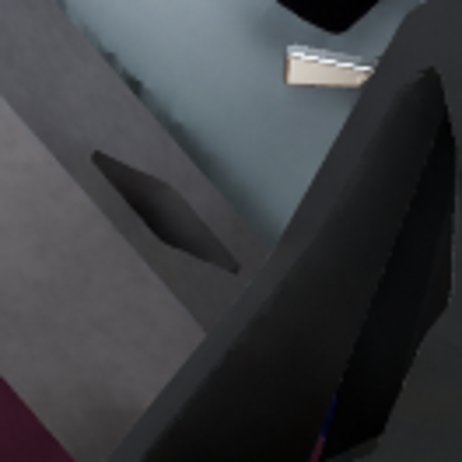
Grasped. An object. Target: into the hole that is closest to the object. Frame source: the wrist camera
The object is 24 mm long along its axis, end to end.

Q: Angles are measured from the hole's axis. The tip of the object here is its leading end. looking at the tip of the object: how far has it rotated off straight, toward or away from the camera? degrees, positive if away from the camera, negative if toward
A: +5°
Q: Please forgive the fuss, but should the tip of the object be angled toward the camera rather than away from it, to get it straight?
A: Yes
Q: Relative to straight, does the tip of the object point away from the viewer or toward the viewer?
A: away
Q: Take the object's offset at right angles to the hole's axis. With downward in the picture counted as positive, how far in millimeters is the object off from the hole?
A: +4 mm
